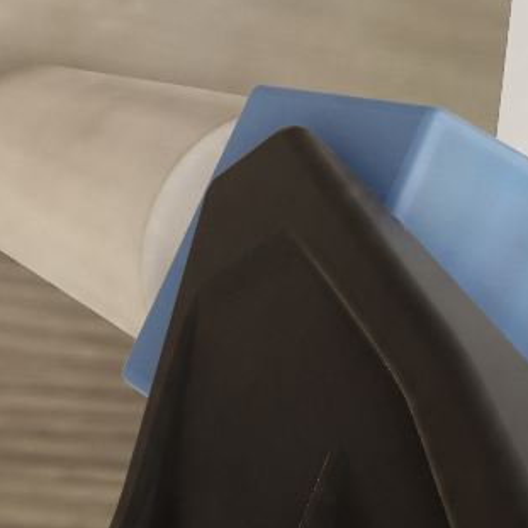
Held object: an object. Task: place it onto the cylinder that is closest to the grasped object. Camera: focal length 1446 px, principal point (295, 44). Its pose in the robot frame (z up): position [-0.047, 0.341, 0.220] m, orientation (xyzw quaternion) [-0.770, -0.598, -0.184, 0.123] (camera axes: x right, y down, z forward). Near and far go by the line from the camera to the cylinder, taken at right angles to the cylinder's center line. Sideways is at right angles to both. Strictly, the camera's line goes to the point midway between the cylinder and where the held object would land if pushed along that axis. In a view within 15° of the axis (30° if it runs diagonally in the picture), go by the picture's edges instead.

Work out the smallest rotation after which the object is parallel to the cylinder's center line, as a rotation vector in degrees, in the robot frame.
[1, 0, 0]
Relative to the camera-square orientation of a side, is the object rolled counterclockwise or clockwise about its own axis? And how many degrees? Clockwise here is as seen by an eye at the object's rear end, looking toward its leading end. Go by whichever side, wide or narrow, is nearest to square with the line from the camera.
4 deg clockwise
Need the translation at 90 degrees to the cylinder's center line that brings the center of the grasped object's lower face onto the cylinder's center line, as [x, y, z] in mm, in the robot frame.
[0.8, 4.4, 0.0]
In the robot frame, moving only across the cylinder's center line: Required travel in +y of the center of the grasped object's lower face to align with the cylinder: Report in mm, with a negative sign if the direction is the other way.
+4.4
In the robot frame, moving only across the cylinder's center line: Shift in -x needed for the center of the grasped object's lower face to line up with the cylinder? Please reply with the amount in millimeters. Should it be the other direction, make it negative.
-0.8
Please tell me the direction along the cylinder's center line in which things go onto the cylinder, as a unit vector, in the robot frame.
[0.00, 0.00, -1.00]
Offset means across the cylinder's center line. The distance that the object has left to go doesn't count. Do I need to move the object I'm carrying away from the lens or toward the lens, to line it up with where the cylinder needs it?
I need to move it away from the lens.
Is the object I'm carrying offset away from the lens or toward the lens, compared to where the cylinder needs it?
It's offset toward the lens.
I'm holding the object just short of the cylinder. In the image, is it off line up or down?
down
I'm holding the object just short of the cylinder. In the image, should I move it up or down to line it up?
up
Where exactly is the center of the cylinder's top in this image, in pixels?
(285, 253)
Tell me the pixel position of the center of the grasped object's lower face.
(324, 292)
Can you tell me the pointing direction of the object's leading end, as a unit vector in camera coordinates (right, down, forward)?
[-0.45, -0.03, 0.89]
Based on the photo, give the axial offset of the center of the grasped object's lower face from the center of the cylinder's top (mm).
17.6
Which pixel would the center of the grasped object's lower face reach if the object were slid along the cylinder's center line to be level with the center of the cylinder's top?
(244, 259)
